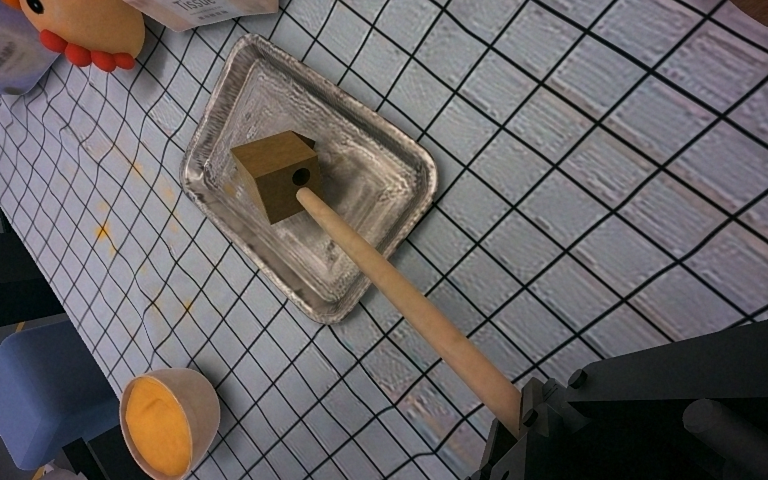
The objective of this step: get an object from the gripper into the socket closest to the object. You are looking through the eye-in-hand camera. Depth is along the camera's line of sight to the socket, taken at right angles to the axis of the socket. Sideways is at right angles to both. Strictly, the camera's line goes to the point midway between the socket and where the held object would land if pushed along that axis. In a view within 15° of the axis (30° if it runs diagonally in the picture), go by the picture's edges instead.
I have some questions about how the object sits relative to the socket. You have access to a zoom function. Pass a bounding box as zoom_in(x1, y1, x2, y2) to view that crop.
zoom_in(260, 140, 360, 240)
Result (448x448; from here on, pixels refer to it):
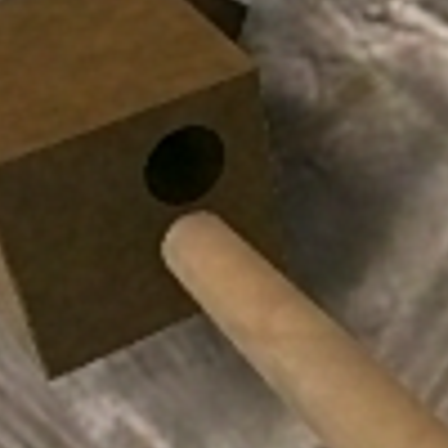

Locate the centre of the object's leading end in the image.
(193, 241)

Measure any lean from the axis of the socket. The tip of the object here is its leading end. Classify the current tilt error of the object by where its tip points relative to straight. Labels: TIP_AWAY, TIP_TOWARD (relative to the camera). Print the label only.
TIP_AWAY

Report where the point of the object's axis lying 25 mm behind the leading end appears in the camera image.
(263, 315)

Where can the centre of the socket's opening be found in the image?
(186, 166)

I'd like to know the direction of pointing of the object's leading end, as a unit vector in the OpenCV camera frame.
[-0.60, -0.55, 0.58]

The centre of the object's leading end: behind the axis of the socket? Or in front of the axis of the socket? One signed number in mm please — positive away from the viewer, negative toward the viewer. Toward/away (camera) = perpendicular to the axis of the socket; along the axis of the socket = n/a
0.2

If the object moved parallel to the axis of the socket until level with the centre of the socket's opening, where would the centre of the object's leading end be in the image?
(152, 198)

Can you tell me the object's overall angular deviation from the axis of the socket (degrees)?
7
